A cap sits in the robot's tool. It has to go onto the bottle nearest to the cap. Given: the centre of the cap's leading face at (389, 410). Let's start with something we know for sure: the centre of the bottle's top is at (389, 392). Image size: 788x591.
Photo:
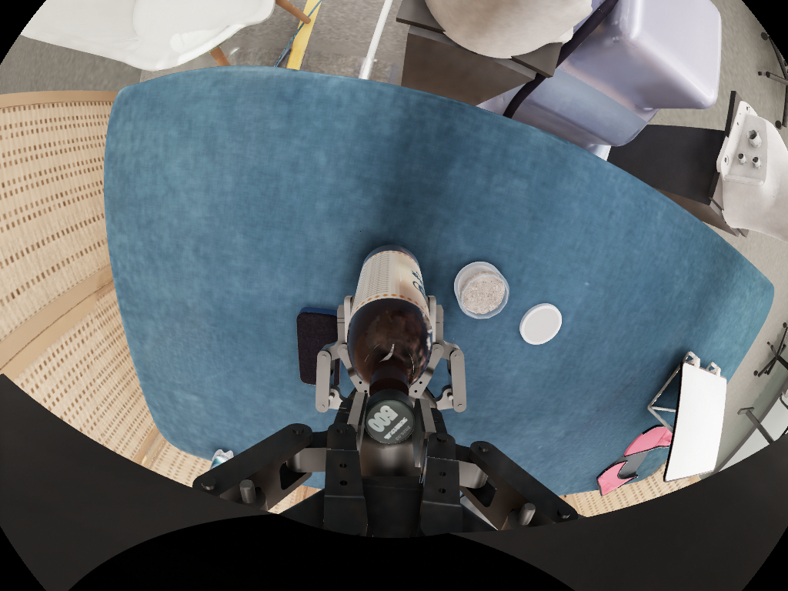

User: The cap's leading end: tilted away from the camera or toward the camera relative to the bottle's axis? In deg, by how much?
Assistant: Away, 22°

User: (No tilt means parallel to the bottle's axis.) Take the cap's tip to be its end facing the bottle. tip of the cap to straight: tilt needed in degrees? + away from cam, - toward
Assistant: -22°

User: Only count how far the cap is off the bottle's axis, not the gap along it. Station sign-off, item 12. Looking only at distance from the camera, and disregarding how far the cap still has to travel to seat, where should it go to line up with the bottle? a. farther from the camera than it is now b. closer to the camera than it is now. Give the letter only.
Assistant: b

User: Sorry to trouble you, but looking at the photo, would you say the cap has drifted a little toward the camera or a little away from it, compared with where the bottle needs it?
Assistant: away

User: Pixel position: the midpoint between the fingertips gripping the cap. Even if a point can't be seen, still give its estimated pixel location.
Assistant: (390, 415)

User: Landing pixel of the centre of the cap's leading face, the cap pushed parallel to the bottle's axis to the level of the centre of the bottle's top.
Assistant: (390, 397)

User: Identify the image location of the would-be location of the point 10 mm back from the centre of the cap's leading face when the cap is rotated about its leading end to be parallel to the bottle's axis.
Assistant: (389, 423)

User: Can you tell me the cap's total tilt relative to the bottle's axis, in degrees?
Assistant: 22°
